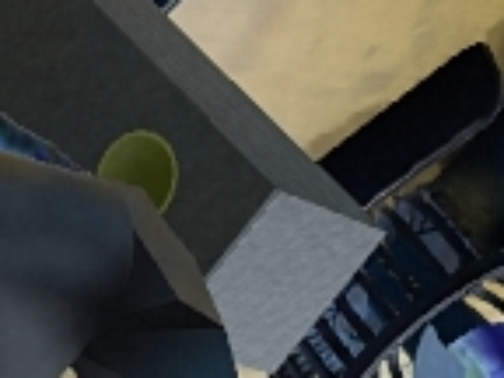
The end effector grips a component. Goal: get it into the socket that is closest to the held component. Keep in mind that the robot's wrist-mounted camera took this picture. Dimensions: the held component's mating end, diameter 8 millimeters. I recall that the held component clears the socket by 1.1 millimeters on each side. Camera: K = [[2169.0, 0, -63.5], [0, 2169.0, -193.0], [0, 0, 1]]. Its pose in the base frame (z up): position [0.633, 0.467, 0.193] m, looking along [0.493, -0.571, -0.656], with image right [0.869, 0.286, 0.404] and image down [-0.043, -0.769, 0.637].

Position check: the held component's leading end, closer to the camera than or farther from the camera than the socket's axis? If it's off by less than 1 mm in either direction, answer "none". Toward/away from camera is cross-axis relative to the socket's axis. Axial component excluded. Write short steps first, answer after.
Leading end at (87, 177), socket at (136, 178)
Gap along the axis ≈ 19.6 mm
Pushed straight in, it lands at (188, 214)
Its miss has a component of 61.1 px closer to the camera
Scale that way ≈ 7.24 px/mm
Offset = 61.1 / 7.24 = 8.4 mm
Answer: Closer
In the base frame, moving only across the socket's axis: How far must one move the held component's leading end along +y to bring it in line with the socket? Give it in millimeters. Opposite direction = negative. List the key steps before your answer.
Move down in the image ≈ -1.7 mm, along [-0.40, -0.74, 0.54]
Move farther from the camera ≈ 8.4 mm, along [-0.26, -0.48, -0.84]
y: -1.7 × -0.74 + 8.4 × -0.48 = -2.8 mm
Answer: -2.8
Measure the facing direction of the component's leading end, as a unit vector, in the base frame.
[0.93, -0.33, 0.14]
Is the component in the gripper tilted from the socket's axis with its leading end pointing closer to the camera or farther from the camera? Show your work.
If it were straight, the component would be seen about 38° from end-on
It's seen about 49° from end-on
Its rear end leans 49 - 38 = 11° farther from the camera, so its leading end points closer to the camera
Answer: Closer
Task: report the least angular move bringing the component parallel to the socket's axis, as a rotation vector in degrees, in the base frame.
[4, 7, -9]
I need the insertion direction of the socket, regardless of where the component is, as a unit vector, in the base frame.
[0.88, -0.48, 0.00]
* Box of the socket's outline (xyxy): [100, 135, 173, 223]
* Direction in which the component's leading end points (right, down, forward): [0.77, 0.31, 0.56]
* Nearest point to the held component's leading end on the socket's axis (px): (34, 141)
